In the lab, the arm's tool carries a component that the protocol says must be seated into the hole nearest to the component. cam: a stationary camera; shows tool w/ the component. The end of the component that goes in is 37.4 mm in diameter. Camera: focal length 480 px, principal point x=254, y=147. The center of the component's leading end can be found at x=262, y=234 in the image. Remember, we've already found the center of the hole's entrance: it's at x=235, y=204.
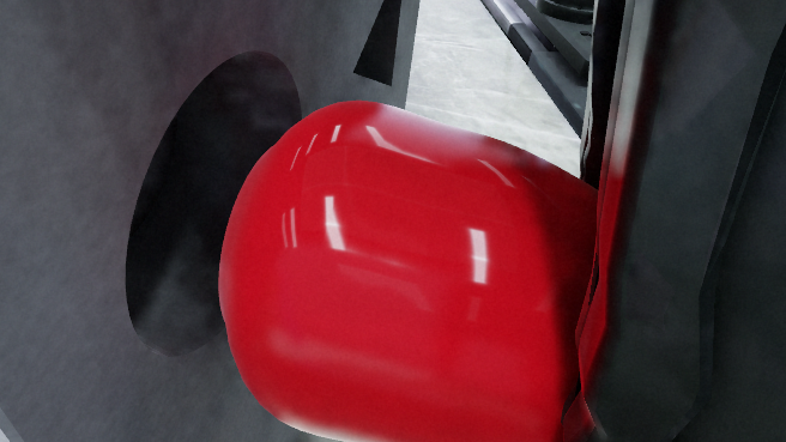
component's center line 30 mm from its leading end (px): x=523, y=308
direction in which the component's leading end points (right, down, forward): [-0.87, -0.16, 0.47]
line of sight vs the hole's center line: 63.6 degrees
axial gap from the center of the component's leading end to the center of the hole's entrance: 4 mm
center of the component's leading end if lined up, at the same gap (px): x=265, y=214
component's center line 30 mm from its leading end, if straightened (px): x=517, y=330
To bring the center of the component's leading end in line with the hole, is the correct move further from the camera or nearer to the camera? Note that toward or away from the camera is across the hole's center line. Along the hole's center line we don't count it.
nearer
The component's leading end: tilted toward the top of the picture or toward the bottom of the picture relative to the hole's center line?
down
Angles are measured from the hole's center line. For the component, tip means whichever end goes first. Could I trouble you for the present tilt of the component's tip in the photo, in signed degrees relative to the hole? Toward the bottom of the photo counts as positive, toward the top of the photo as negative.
+4.4°
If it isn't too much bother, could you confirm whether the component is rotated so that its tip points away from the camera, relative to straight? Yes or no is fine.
Yes
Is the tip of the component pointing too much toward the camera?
No
